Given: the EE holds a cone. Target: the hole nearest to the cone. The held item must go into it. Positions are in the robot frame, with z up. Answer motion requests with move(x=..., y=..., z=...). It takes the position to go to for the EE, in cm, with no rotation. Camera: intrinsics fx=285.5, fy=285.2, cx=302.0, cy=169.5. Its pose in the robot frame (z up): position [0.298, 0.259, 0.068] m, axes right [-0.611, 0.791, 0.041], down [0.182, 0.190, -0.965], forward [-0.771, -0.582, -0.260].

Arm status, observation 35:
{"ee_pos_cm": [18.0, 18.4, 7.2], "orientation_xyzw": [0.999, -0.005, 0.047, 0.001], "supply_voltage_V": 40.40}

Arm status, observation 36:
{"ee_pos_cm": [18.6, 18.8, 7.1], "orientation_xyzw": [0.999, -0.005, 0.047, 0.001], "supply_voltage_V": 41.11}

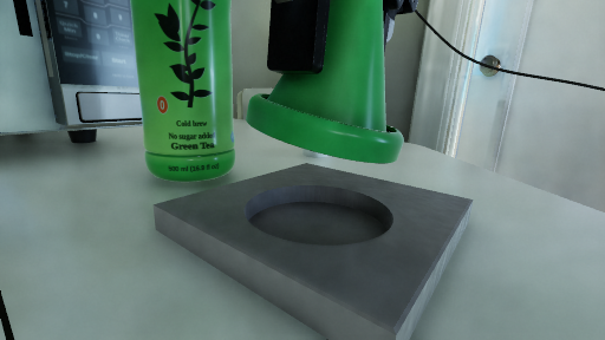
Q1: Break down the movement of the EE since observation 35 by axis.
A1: [0.6, 0.4, -0.1]
